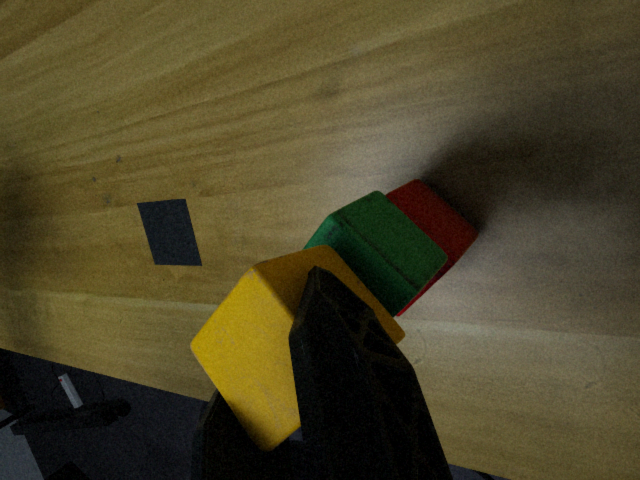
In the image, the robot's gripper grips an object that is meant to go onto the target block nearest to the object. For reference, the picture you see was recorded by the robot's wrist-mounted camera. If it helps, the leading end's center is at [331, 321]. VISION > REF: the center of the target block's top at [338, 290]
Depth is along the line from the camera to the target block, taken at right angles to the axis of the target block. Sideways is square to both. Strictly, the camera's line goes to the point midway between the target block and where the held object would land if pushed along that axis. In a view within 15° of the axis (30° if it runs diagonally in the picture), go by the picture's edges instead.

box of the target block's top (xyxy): [276, 212, 414, 360]
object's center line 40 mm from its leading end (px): [257, 363]
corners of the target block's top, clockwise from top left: [327, 212], [414, 298], [348, 360], [276, 283]
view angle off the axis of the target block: 40°
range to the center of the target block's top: 16.2 cm
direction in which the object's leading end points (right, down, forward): [0.53, -0.14, 0.83]
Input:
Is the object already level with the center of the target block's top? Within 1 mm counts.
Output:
no
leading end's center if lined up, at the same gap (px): [327, 298]
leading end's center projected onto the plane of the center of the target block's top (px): [342, 312]
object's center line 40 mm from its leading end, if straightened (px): [257, 385]
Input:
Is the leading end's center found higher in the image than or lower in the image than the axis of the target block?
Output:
lower
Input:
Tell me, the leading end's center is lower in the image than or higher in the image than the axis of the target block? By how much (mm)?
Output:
lower, 7 mm
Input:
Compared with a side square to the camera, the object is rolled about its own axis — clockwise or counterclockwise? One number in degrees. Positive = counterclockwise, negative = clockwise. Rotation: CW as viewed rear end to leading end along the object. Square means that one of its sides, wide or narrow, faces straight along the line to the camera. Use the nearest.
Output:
+12
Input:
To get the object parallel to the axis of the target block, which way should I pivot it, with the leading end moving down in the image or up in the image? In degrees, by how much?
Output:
up, 7°
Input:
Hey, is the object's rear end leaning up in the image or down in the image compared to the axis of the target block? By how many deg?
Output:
up, 7°
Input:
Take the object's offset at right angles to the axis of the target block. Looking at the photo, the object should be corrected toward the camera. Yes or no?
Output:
Yes
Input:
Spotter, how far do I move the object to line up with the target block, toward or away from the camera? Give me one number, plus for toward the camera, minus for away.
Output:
+5 mm
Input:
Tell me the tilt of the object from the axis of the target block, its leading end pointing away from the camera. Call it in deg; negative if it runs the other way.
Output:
+7
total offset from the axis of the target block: 9 mm
